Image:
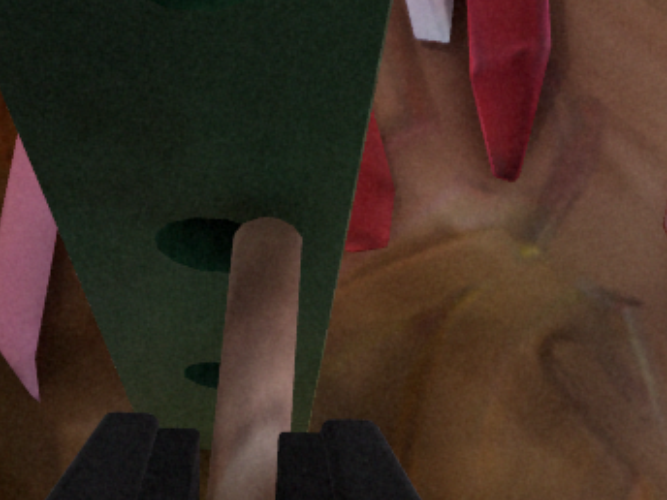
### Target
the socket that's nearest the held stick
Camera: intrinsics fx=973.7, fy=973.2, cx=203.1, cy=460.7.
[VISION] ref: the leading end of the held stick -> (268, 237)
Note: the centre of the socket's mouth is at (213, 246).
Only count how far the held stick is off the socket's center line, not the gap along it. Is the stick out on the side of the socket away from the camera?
No

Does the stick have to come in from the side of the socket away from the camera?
No

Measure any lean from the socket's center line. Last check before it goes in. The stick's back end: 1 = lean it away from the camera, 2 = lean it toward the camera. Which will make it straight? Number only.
1
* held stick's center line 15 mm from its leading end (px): (258, 360)
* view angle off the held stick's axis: 48°
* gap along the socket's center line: 2 mm
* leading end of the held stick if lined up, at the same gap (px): (211, 266)
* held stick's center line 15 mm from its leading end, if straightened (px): (254, 379)
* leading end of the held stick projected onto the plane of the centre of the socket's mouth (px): (270, 215)
